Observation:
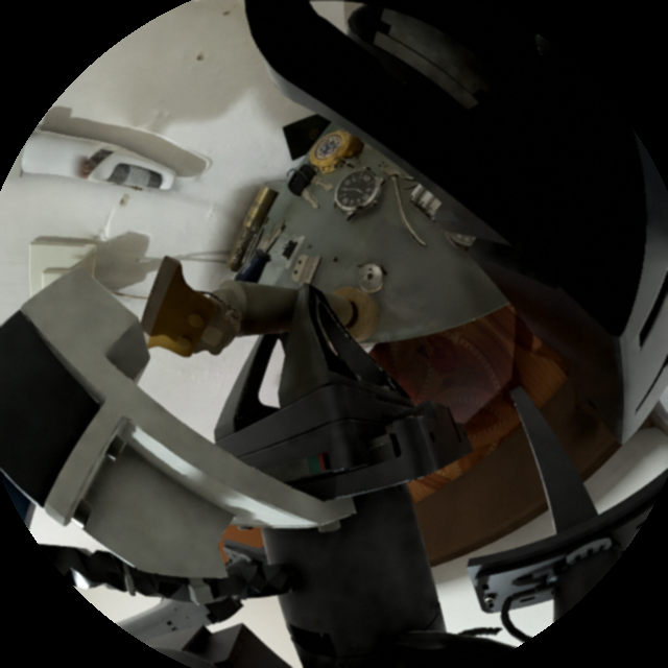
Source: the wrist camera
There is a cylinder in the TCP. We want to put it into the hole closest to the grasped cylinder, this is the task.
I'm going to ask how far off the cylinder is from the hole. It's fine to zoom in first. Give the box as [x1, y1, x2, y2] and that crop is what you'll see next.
[230, 210, 380, 360]
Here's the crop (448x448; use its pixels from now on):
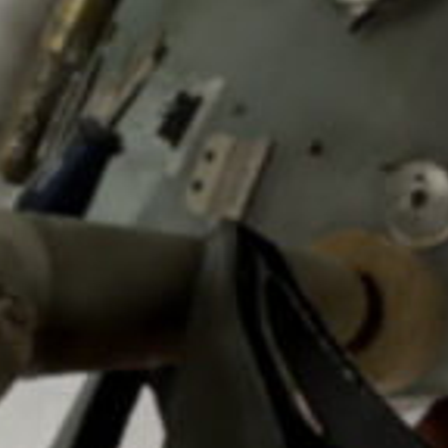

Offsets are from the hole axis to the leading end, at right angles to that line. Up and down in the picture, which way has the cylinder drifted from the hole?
Up

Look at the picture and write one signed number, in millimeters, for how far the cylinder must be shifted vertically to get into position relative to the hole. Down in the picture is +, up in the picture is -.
+1.6 mm

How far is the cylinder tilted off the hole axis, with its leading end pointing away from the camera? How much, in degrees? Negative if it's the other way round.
8

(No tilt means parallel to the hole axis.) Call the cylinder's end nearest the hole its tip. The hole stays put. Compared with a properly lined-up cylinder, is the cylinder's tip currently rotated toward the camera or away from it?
The tip is rotated 8° away from the camera.

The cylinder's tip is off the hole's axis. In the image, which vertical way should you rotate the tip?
Down

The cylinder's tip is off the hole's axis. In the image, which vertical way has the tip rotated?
Up

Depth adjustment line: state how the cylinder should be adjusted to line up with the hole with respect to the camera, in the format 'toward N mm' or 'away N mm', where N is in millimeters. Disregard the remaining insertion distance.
toward 1.5 mm

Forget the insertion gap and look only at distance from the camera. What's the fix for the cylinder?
Move it toward the camera.
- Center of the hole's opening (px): (341, 311)
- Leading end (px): (333, 303)
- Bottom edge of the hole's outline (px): (333, 357)
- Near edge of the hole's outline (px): (382, 318)
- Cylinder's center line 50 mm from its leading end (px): (222, 299)
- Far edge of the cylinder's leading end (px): (299, 297)
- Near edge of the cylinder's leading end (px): (368, 309)
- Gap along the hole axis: 2.3 mm
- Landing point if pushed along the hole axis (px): (338, 304)
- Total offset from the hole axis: 2.2 mm
